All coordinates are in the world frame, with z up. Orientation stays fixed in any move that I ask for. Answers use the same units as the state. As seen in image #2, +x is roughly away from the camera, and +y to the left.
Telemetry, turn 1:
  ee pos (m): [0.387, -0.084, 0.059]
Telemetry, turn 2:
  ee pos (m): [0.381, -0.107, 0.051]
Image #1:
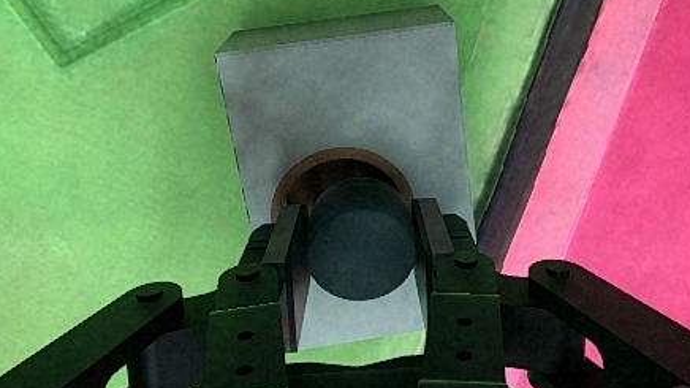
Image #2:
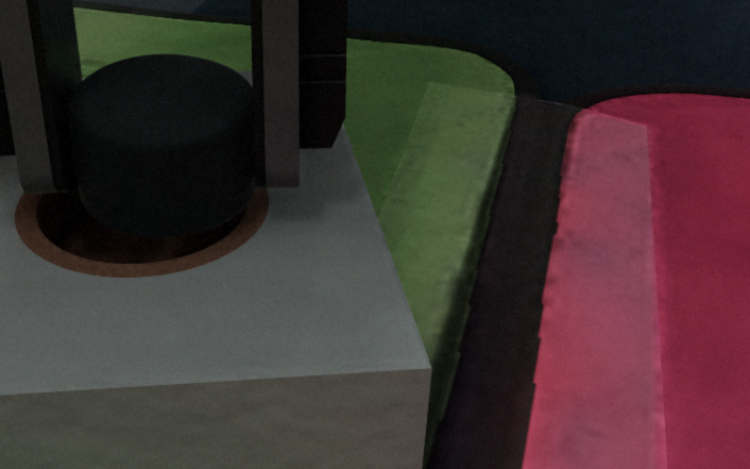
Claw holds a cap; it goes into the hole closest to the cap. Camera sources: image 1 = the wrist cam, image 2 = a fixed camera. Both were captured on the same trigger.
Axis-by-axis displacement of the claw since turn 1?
[-0.006, -0.023, -0.008]
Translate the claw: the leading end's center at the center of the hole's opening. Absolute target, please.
[0.382, -0.102, 0.047]
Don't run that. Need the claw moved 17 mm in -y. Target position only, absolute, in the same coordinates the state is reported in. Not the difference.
[0.381, -0.124, 0.051]
